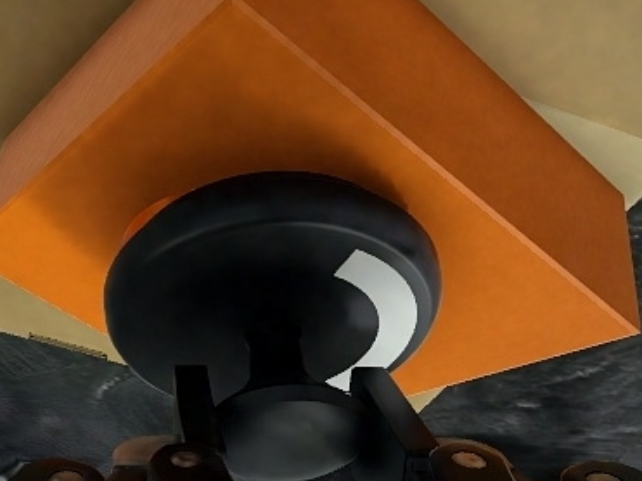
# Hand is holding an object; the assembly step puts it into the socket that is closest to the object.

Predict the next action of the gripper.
Swing the object's rear end 13° left and 7° farther from the camera, pivoting on its leading end. Shift the object 0.8 mm left and 18.1 mm farther from the camera. Then slide it straight in.
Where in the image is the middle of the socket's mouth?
[261, 283]
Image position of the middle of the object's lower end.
[265, 278]
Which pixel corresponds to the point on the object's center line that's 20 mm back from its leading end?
[274, 347]
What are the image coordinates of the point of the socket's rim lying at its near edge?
[278, 188]
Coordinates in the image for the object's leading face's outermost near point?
[281, 170]
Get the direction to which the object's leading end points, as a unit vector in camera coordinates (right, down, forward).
[0.00, -0.76, 0.64]
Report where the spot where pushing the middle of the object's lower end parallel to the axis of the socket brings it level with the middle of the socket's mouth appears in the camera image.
[272, 242]
